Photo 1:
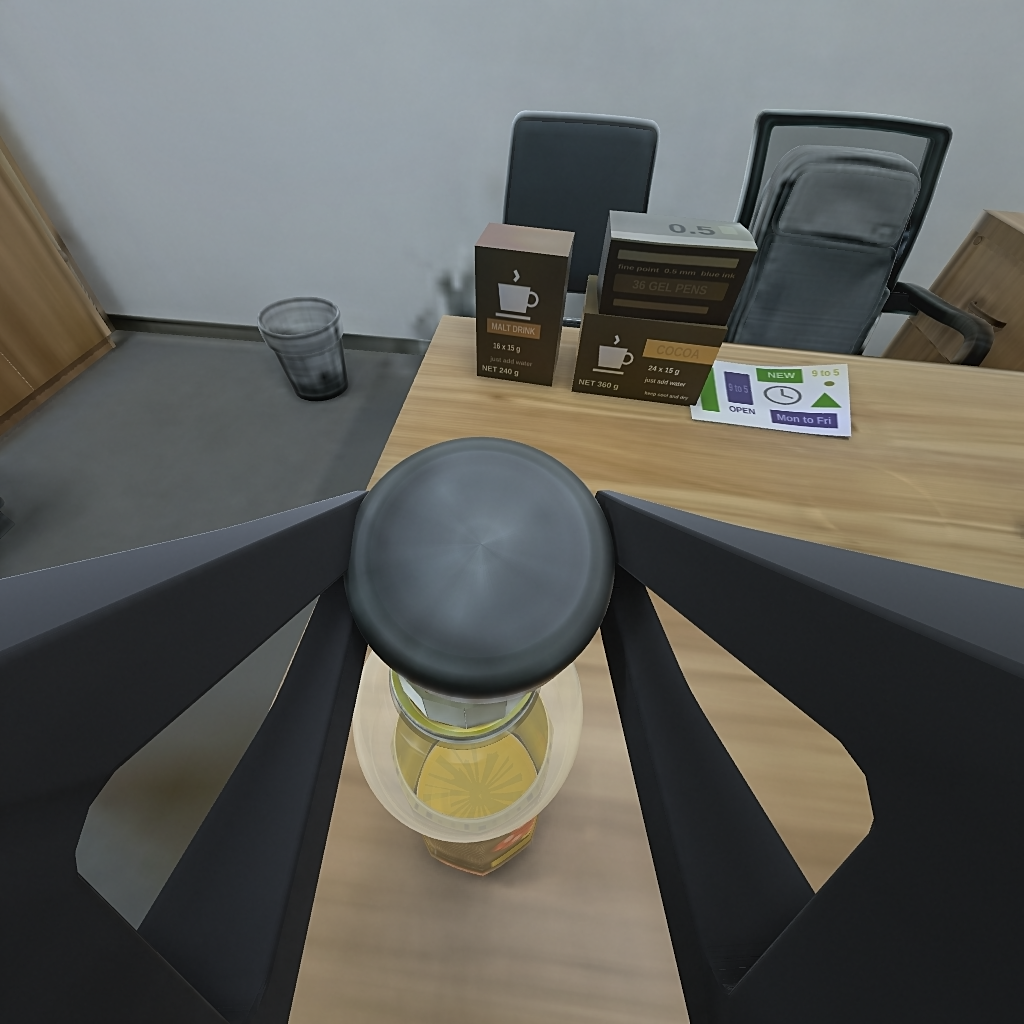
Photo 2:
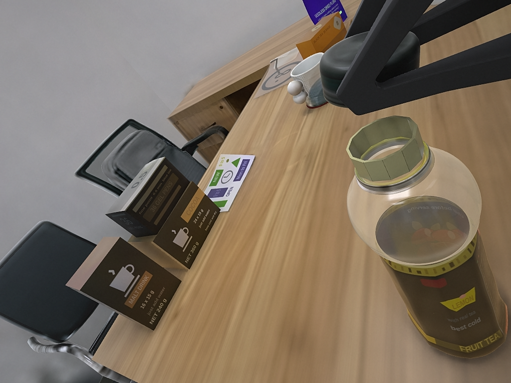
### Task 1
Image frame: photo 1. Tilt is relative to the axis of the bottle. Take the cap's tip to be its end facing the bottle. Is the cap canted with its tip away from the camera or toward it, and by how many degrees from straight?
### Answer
Tip away from the camera, 16°
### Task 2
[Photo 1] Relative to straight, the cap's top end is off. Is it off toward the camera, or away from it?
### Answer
toward
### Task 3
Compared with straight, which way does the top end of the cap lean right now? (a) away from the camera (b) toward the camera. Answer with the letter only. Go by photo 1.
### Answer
b
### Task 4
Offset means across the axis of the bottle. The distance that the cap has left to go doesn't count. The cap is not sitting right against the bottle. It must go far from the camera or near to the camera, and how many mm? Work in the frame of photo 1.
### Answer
Far from the camera, by 4 mm.
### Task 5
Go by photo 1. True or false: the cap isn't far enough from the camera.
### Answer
True
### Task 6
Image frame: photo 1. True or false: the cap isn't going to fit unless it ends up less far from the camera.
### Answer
False
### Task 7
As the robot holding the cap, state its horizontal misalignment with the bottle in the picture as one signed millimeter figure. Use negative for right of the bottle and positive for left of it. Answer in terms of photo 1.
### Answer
-3 mm
